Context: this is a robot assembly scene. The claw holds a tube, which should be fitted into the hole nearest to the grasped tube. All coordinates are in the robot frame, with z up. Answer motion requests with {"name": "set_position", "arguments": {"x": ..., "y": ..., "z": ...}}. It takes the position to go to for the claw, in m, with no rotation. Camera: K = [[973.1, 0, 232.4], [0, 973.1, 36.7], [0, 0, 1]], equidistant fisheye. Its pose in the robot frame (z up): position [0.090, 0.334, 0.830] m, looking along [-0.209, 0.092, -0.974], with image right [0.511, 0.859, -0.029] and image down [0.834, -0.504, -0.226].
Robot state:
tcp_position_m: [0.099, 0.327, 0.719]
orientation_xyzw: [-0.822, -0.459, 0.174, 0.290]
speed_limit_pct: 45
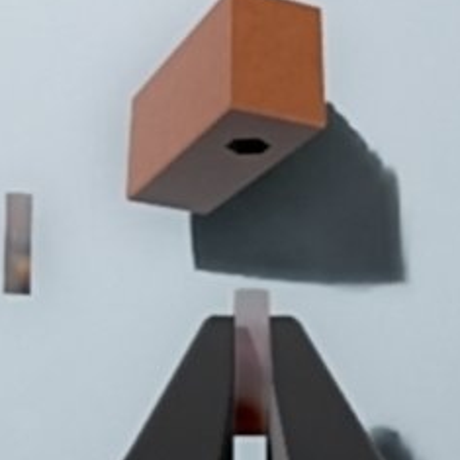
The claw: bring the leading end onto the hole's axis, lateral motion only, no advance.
{"name": "set_position", "arguments": {"x": 0.098, "y": 0.327, "z": 0.721}}
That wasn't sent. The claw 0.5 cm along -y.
{"name": "set_position", "arguments": {"x": 0.099, "y": 0.322, "z": 0.719}}
